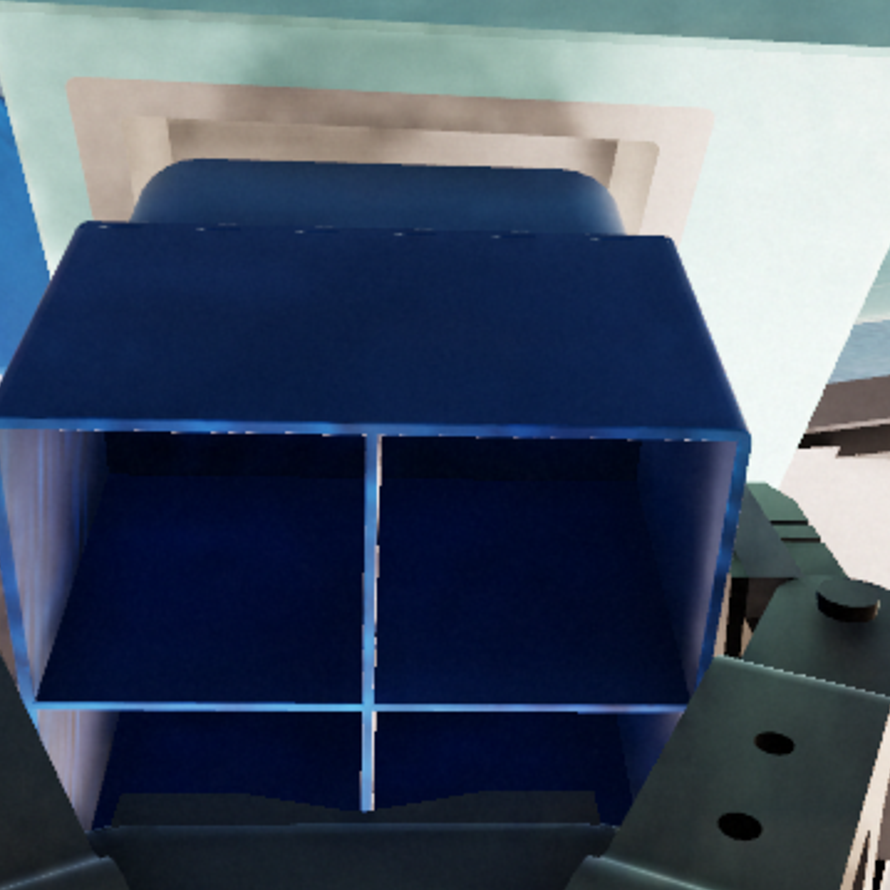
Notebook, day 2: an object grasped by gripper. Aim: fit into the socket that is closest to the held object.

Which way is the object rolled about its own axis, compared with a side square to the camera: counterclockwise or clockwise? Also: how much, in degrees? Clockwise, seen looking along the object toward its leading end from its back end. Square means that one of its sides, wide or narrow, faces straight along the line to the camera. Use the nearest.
counterclockwise, 1°

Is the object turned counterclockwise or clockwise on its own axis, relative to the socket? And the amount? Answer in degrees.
counterclockwise, 1°

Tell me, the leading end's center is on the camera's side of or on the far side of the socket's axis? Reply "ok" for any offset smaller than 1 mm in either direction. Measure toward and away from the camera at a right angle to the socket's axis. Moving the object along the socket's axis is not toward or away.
camera's side

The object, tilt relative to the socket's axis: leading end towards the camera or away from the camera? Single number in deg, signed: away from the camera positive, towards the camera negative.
21
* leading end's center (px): (378, 374)
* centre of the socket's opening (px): (387, 303)
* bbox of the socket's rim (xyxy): [119, 115, 661, 443]
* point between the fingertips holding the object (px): (374, 518)
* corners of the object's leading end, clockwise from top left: (130, 154), (628, 169), (584, 556), (162, 551)
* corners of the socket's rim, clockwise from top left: (119, 115), (661, 141), (587, 443), (173, 428)
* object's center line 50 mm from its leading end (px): (370, 637)
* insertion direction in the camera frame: [0.00, -0.77, 0.63]
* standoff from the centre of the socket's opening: 15 mm
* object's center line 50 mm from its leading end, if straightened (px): (361, 743)
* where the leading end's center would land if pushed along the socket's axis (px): (382, 288)
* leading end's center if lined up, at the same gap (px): (383, 388)
